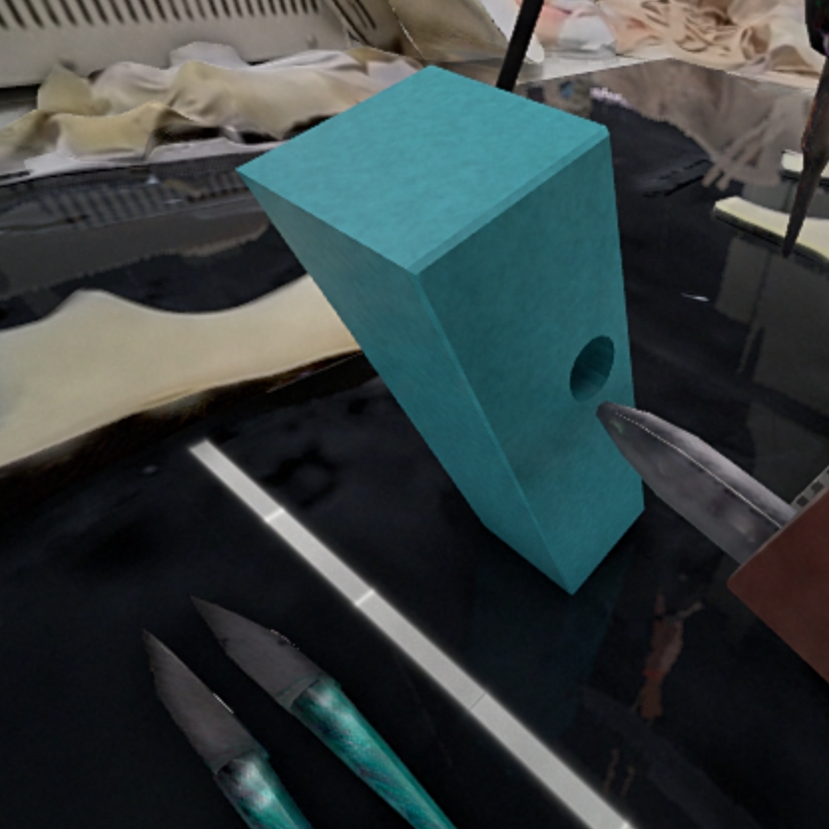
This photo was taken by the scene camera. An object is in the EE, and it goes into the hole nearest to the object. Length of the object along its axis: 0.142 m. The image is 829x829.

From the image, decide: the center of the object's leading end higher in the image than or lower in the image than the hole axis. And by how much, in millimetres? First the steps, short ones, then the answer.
Leading end at (597, 405), hole at (592, 369)
Gap along the axis ≈ 1.7 mm
Pushed straight in, it lands at (589, 400)
Its miss has a component of 28.3 px down in the image
Scale that way ≈ 6.47 px/mm
Offset = 28.3 / 6.47 = 4.4 mm
Answer: Lower, 4.4 mm

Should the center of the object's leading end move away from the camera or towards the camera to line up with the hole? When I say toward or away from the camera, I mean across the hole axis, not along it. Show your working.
Leading end at (597, 405), hole at (592, 369)
Gap along the axis ≈ 1.7 mm
Pushed straight in, it lands at (589, 400)
Its miss has a component of 12.9 px away from the camera
Scale that way ≈ 3.15 px/mm
Offset = 12.9 / 3.15 = 4.1 mm
Answer: Towards

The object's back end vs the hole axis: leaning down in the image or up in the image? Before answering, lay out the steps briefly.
Leading end at (597, 405)
20 mm back along its center line: (695, 484)
If it were straight, that would be at (703, 469)
The difference has a component of 16.6 px down in the image
At about 6.91 px/mm, that's 16.6 / 6.91 = 2.4 mm
Its back end leans asin(2.4 / 20) = 7° that way, so its leading end points up in the image
Answer: Down

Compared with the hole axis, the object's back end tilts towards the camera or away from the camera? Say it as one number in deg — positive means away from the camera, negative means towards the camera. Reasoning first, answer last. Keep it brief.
If it were straight, the object would be seen about 63° from end-on
It's seen about 66° from end-on
Its back end leans 66 - 63 = 3° away from the camera, so its leading end points towards the camera
Answer: +3

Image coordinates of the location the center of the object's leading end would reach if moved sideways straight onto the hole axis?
(601, 374)
